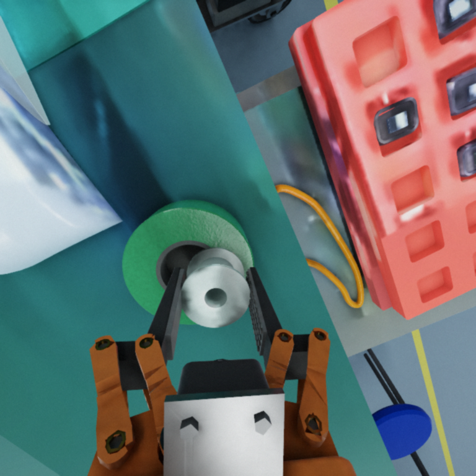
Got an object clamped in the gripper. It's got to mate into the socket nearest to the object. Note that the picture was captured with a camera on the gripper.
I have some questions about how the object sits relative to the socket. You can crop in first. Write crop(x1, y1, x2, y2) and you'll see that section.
crop(130, 190, 290, 350)
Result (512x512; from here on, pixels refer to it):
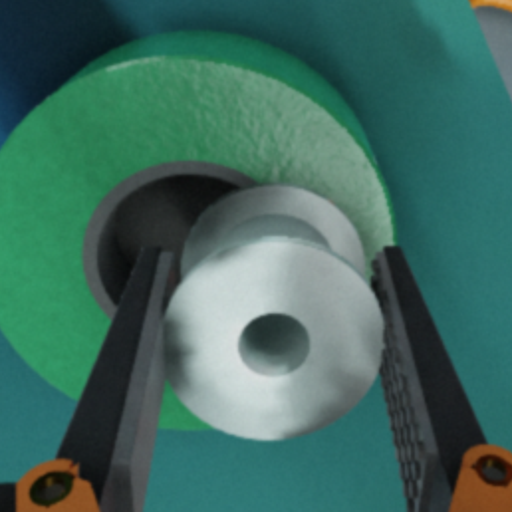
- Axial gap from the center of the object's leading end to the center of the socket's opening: 3.0 mm

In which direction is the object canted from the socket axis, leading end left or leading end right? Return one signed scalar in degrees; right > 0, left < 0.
0.2
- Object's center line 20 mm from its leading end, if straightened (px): [274, 305]

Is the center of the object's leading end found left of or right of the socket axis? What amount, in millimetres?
22.3 mm right

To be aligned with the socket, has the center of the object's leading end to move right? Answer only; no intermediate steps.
No
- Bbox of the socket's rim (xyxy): [97, 174, 285, 340]
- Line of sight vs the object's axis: 25.6°
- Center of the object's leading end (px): [274, 267]
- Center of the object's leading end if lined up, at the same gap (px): [191, 266]
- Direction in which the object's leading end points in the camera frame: [-0.10, -0.28, 0.95]
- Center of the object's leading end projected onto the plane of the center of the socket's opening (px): [274, 262]
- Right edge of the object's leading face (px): [362, 275]
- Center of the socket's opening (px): [192, 261]
